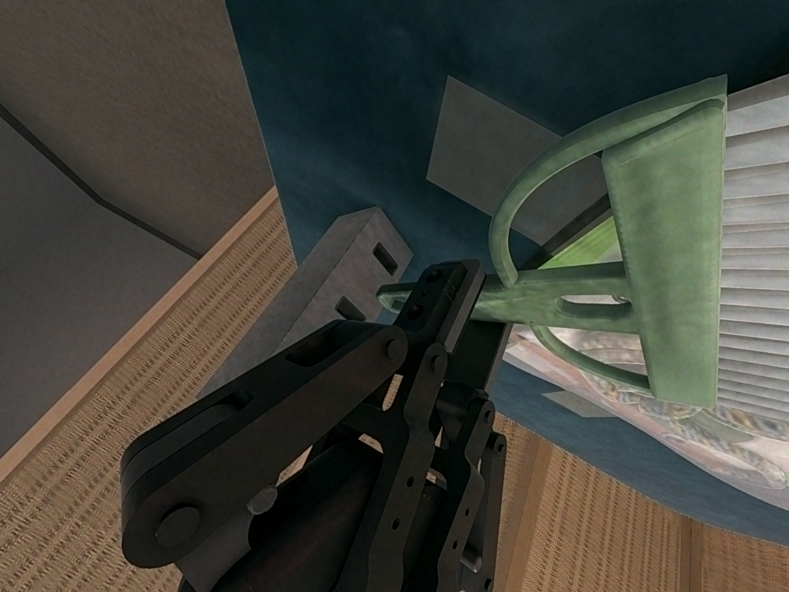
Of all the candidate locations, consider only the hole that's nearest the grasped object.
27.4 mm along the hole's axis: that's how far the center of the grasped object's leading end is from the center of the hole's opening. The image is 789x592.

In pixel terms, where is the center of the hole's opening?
(351, 313)
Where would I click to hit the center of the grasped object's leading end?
(381, 298)
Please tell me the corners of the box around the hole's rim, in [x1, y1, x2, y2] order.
[335, 297, 365, 329]
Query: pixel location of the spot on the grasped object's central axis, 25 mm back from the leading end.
(414, 299)
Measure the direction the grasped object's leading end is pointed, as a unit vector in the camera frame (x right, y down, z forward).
[-0.70, -0.01, 0.71]
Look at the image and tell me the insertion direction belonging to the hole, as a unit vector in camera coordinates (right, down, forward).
[-0.71, -0.03, 0.70]
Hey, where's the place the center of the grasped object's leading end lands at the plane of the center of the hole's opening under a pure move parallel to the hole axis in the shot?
(351, 296)
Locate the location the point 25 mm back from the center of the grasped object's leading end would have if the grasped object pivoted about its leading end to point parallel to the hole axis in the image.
(414, 300)
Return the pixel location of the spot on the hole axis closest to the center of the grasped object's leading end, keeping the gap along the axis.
(380, 317)
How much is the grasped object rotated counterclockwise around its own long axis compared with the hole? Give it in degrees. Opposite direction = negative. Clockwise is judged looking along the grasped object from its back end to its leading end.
0
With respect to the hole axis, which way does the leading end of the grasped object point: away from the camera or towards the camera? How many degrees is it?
1 degree away
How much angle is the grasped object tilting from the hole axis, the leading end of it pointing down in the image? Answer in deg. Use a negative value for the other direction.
+1
